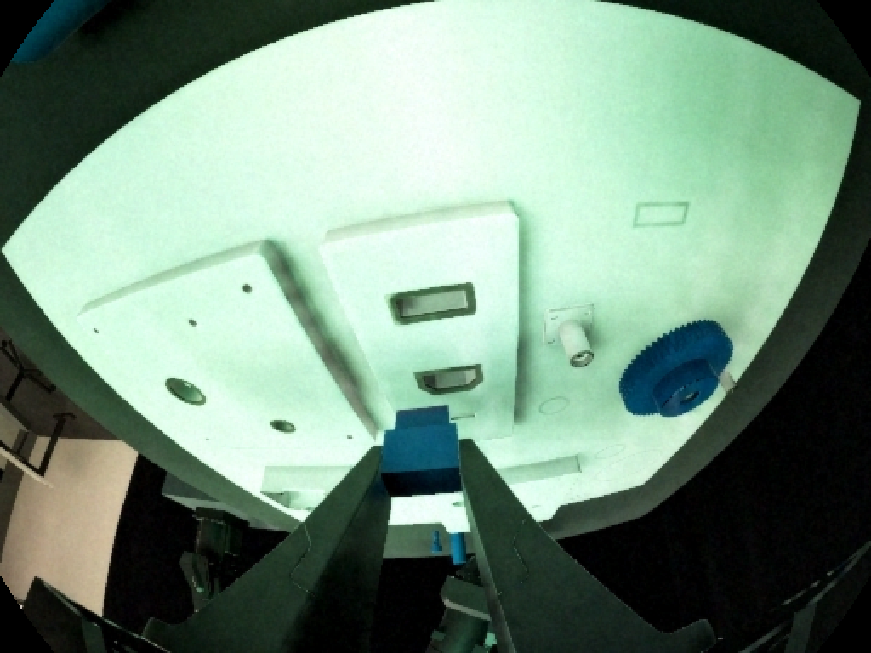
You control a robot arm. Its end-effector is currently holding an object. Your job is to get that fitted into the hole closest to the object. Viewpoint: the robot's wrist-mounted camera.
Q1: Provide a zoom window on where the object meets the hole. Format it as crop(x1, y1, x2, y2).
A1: crop(320, 340, 520, 540)
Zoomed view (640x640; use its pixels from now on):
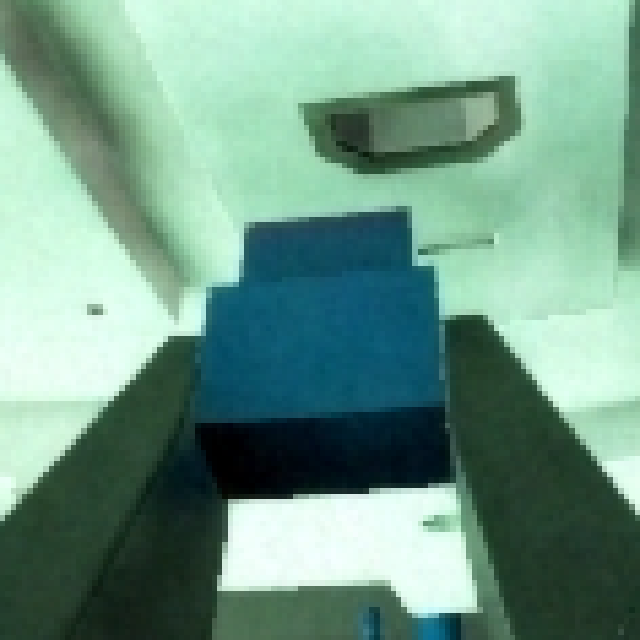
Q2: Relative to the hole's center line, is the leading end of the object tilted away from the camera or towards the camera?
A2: Away
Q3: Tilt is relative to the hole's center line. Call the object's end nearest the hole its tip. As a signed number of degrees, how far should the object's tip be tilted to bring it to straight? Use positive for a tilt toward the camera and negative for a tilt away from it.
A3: +17°
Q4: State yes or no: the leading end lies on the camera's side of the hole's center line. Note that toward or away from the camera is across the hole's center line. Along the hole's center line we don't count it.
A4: Yes
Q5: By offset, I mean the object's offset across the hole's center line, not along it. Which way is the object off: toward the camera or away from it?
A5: Toward the camera, 4 mm.
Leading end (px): x=333, y=243
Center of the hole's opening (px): x=414, y=130
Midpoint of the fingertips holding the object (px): x=347, y=346
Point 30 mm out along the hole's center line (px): x=435, y=377
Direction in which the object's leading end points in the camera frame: [-0.01, -0.47, 0.88]
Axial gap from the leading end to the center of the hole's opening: 16 mm
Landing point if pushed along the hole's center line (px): x=329, y=116
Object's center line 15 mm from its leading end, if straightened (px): x=337, y=379
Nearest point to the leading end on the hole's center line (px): x=425, y=255
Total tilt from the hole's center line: 17 degrees
